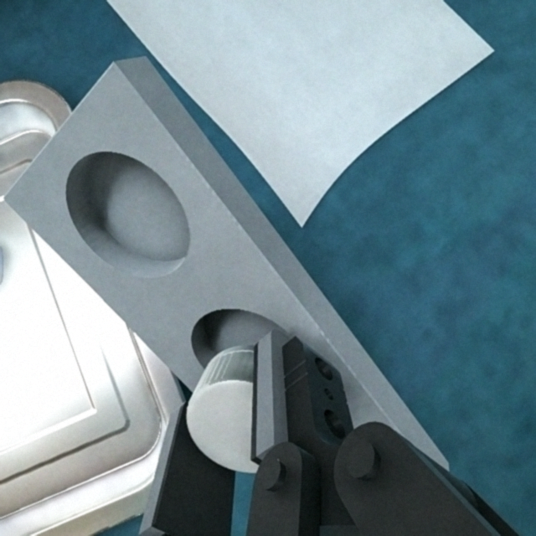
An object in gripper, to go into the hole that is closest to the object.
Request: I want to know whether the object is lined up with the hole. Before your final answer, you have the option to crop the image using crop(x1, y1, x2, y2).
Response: crop(150, 260, 390, 500)
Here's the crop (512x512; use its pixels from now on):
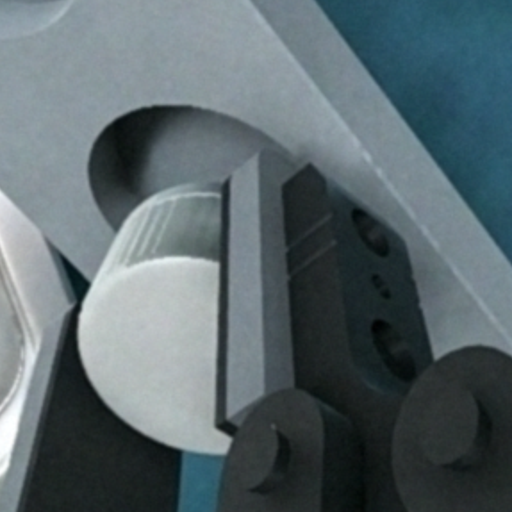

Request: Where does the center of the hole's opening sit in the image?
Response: [204, 205]

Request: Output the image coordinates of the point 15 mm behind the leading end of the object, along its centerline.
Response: [198, 355]

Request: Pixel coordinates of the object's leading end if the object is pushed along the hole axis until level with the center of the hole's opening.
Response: [239, 234]

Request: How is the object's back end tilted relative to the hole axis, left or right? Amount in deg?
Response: Right, 2°

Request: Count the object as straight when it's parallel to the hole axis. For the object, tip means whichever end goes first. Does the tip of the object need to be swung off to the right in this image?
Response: Yes.

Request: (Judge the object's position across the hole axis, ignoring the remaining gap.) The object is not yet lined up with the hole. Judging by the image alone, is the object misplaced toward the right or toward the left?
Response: Toward the right

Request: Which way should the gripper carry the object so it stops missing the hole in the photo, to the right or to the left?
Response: It should carry it to the left.

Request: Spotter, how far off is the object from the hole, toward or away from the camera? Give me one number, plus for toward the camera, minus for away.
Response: -2.7 mm

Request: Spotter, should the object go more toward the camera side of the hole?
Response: Yes

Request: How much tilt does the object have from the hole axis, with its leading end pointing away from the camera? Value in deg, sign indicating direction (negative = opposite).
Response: 15

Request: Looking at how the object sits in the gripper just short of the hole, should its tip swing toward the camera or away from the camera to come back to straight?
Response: Its tip should swing 15° toward the camera.

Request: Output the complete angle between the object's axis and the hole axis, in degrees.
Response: 15°
